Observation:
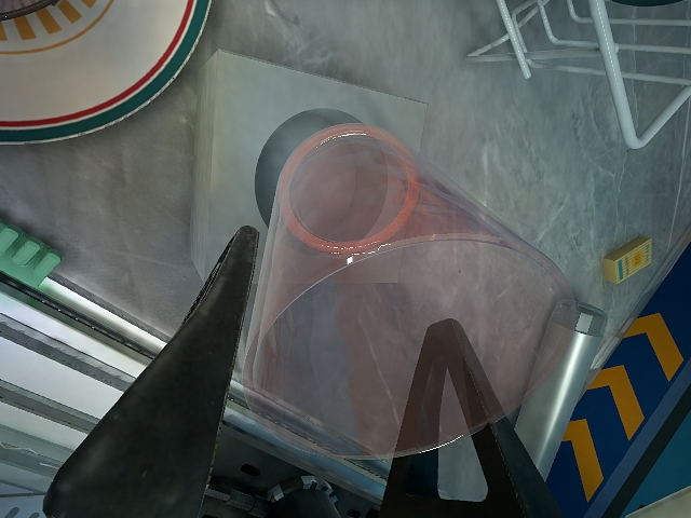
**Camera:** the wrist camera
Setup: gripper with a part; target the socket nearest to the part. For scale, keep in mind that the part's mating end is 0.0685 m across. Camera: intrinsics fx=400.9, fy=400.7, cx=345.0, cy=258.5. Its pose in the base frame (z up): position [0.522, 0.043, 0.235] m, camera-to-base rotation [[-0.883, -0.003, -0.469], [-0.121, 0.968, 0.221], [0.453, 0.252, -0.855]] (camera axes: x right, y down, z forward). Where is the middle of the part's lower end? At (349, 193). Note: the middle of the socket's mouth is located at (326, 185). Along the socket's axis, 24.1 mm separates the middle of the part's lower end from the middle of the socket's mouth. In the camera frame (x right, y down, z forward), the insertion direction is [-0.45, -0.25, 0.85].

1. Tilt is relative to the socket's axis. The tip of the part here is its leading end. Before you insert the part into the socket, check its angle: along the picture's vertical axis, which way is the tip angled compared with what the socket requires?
Up
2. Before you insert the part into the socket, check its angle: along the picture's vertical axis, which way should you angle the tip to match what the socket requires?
Down
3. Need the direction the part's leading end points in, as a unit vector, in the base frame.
[-0.23, -0.38, -0.90]
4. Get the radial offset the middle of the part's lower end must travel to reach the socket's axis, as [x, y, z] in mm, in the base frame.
[-0.1, -1.0, 0.0]
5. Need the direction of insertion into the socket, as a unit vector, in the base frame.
[0.00, 0.00, -1.00]
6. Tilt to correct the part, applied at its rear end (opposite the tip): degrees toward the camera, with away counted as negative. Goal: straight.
-11°
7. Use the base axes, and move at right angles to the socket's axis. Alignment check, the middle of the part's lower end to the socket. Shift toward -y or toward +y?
-y
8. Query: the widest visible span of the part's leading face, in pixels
144 px
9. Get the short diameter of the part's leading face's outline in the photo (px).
127 px
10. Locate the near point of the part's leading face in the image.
(280, 171)
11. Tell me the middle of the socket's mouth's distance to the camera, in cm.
19.5 cm
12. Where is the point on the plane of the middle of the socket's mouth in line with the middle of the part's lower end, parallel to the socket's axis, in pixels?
(326, 187)
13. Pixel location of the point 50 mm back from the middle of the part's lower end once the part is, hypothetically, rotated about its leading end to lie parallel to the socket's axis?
(421, 210)
